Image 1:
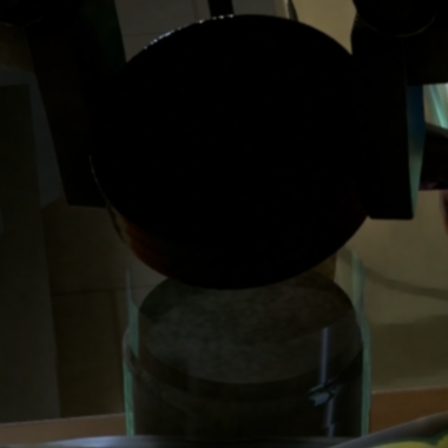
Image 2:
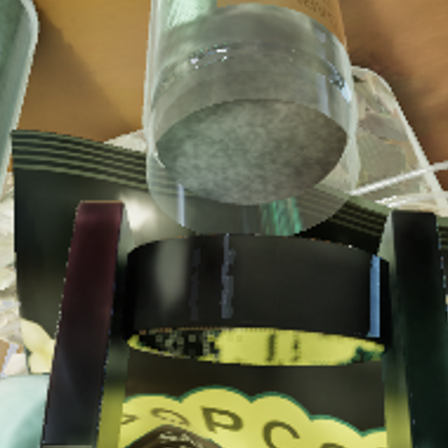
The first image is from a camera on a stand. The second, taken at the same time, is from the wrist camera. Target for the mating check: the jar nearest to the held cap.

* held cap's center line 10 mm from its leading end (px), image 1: (233, 134)
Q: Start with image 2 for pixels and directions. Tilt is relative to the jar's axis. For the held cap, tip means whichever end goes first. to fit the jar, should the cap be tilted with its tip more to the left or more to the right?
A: left
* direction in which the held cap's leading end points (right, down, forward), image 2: [0.05, -0.90, 0.42]
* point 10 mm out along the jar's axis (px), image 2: (253, 182)
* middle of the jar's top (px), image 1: (246, 317)
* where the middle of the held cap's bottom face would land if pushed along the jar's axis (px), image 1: (247, 319)
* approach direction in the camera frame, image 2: [-0.05, -0.67, 0.74]
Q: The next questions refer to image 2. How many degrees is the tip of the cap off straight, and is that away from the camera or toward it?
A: 23°, toward the camera
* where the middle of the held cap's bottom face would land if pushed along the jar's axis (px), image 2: (252, 144)
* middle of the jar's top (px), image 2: (251, 142)
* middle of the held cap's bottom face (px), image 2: (259, 267)
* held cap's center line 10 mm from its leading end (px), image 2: (256, 329)
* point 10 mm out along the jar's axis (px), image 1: (245, 267)
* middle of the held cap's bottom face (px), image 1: (244, 173)
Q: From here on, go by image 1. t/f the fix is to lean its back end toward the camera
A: false
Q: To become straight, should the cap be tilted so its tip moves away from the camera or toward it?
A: It should be tilted so its tip moves toward the camera.
